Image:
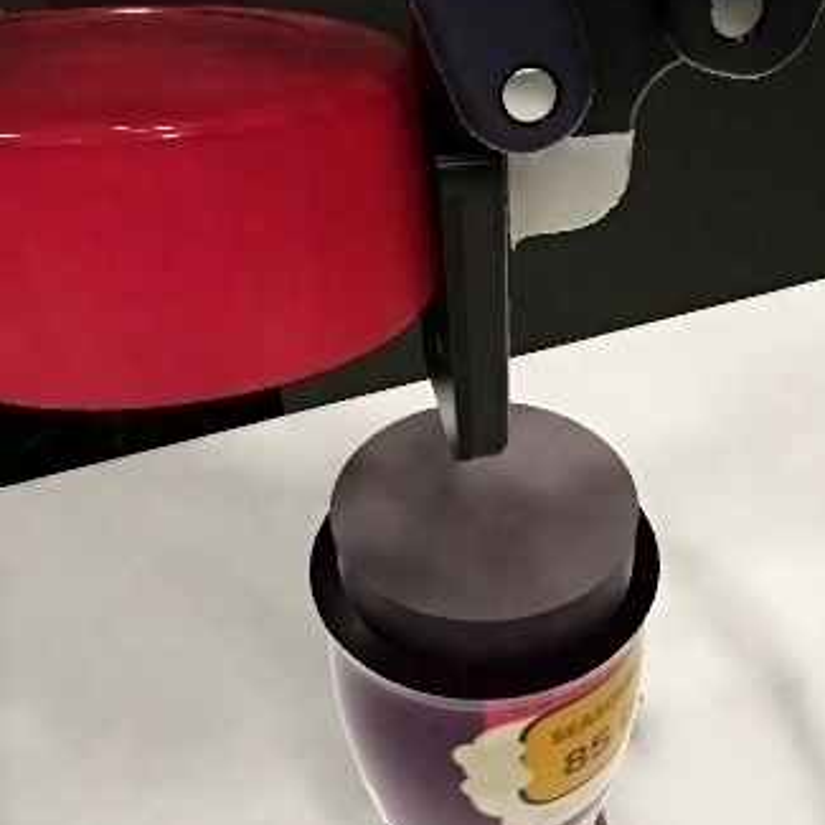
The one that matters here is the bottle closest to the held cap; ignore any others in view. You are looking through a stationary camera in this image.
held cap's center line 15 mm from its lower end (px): [145, 131]
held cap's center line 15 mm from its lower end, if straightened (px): [144, 144]
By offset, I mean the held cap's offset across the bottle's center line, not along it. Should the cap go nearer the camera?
No
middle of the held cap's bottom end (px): [184, 287]
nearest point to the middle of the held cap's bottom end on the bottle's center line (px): [481, 251]
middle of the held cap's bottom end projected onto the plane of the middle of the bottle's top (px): [256, 546]
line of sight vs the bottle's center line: 44.3 degrees
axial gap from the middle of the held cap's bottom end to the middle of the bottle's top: 38.9 mm
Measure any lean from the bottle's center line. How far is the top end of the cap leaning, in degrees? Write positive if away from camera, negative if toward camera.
+11.2°
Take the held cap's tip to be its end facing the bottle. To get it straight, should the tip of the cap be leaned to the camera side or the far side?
Lean it 11.2° to the far side.
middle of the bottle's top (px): [487, 499]
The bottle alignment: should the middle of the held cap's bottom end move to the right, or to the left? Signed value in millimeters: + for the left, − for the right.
-30.2
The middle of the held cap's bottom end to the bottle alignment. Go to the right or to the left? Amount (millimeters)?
30.2 mm right
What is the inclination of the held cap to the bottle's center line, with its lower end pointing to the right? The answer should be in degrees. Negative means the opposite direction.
+0.5
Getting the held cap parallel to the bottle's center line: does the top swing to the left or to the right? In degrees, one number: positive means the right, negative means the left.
+0.5
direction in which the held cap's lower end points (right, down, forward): [-0.04, 0.80, 0.60]
